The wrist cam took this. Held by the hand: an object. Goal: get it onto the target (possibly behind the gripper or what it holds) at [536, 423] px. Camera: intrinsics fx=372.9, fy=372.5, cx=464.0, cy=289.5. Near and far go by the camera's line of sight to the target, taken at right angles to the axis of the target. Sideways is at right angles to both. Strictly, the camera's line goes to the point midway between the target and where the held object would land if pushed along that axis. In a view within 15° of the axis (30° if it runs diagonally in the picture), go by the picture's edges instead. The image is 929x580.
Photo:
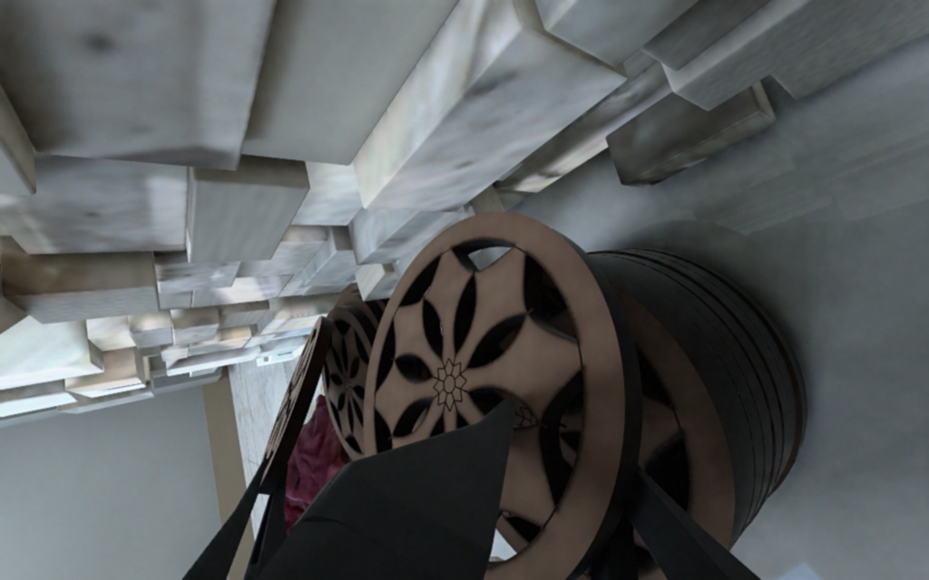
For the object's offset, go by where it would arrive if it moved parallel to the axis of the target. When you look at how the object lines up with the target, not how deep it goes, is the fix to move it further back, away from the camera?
No
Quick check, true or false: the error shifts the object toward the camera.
False
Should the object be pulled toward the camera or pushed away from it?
pulled
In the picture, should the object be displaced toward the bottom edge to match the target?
Yes
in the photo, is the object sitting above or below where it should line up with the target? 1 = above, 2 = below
1
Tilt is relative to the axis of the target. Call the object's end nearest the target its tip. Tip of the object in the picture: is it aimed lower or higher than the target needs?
lower
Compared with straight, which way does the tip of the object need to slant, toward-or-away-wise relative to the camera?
Toward the camera
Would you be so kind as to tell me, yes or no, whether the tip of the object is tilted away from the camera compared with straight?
Yes
